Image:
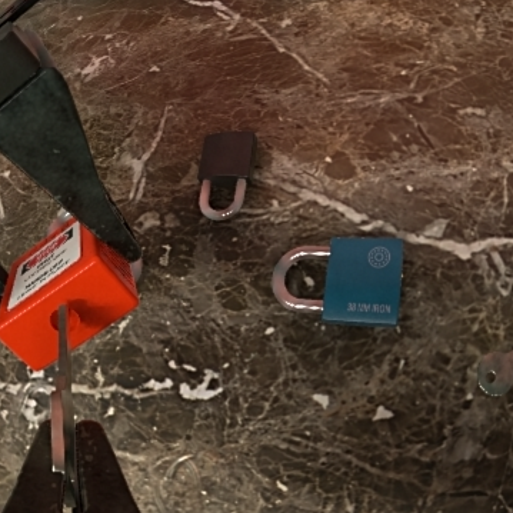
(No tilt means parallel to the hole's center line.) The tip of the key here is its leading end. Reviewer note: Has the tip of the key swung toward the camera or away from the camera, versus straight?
The tip has swung 10° toward the camera.
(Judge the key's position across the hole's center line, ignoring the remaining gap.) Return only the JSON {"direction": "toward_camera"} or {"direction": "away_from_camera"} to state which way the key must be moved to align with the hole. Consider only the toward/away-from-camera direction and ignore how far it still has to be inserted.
{"direction": "away_from_camera"}
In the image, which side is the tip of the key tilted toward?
Left
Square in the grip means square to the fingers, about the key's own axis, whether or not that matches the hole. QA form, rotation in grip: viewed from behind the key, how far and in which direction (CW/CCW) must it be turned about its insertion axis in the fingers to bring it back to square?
11° CW
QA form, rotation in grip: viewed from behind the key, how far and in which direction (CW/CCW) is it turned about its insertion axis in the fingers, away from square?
11° CCW
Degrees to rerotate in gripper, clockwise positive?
+11°
